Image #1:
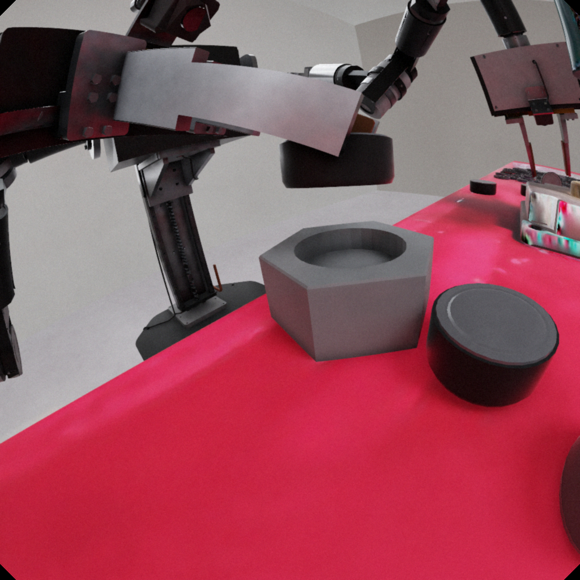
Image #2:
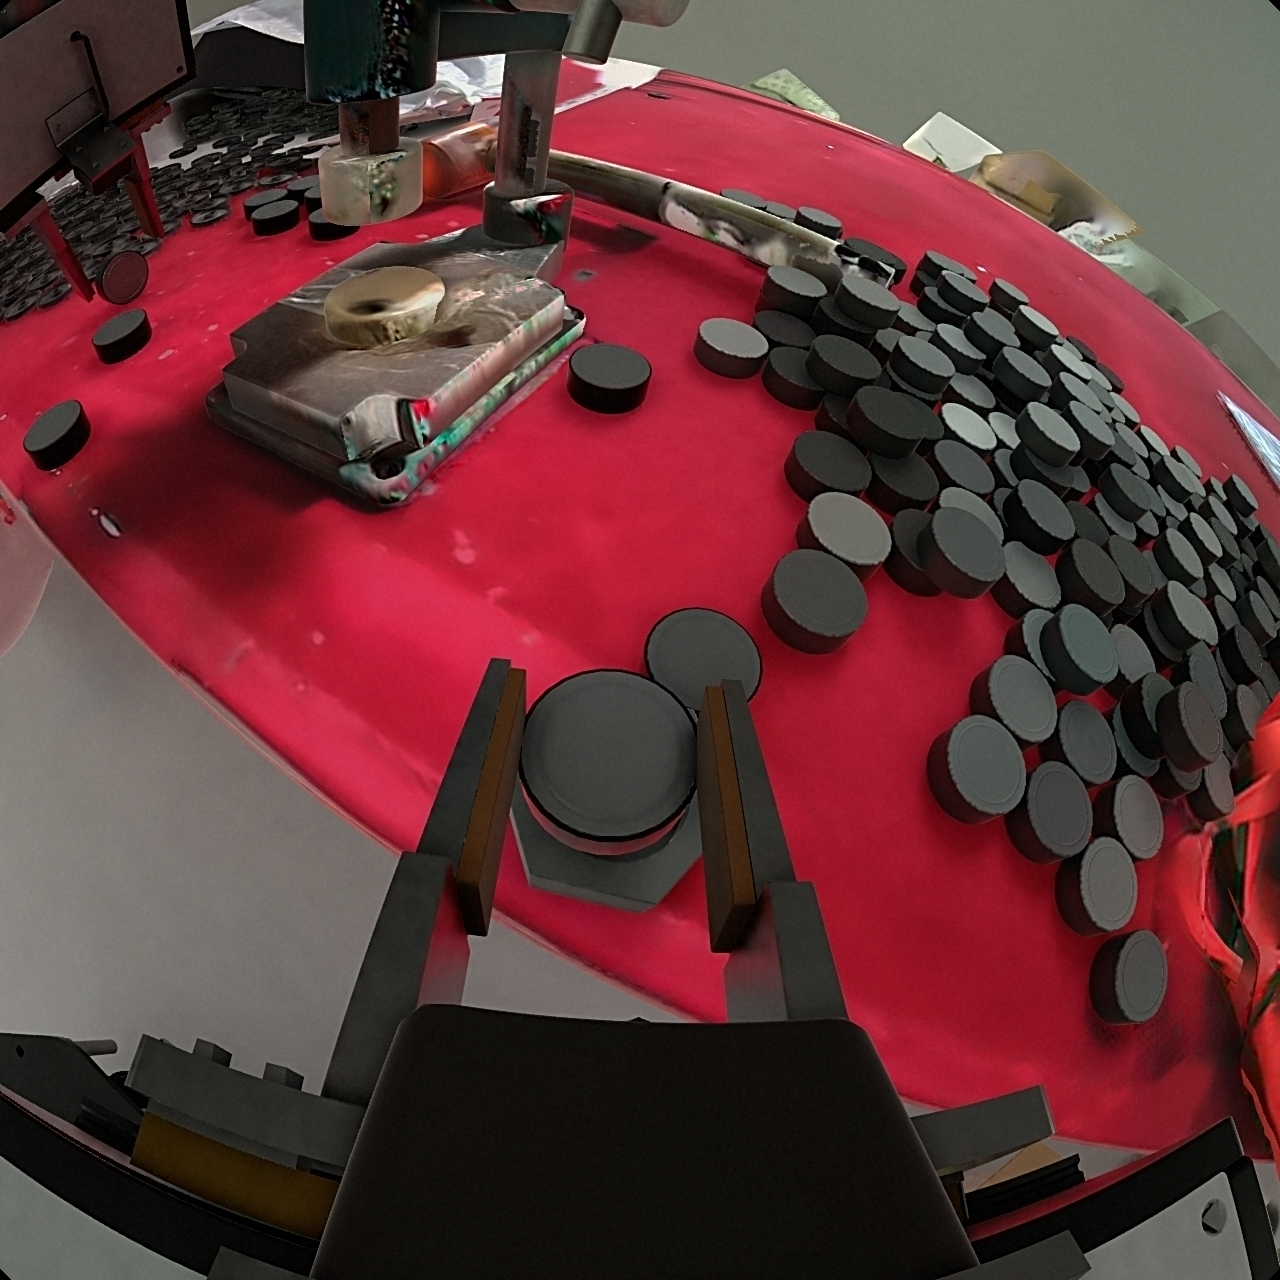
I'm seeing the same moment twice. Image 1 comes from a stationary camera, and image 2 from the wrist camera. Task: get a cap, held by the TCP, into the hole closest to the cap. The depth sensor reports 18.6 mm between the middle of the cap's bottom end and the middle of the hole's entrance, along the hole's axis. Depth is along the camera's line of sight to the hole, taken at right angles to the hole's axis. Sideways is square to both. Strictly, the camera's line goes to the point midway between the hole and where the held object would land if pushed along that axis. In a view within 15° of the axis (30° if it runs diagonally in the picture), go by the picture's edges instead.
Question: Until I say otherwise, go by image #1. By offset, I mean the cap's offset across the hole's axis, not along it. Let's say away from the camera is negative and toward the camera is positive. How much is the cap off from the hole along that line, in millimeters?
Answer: -5 mm
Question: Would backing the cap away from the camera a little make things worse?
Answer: Yes
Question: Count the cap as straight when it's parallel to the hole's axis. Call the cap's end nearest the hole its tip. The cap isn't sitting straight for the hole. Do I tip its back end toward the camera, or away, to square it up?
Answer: Toward
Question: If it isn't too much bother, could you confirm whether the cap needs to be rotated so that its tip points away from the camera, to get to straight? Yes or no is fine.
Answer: Yes
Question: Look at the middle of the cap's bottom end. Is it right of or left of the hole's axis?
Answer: Left
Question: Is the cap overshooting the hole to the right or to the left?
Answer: left
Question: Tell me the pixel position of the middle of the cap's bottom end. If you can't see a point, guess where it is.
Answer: [338, 183]
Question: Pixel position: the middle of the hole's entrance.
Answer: [350, 244]
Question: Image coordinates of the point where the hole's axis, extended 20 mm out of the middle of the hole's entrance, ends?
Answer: [344, 180]
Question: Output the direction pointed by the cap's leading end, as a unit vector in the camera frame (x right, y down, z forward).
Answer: [0.10, 0.91, 0.41]
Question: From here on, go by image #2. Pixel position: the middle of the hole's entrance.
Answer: [617, 787]
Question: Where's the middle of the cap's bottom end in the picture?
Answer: [606, 774]
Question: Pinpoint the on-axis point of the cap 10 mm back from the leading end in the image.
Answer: [609, 757]
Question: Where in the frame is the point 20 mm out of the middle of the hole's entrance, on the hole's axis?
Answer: [631, 760]
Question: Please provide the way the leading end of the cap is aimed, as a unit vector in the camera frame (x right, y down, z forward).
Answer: [-0.10, 0.52, 0.85]
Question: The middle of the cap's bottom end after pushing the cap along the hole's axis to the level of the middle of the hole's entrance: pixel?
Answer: [596, 797]
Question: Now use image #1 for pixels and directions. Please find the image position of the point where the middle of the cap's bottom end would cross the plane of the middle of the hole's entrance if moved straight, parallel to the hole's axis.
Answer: [343, 239]
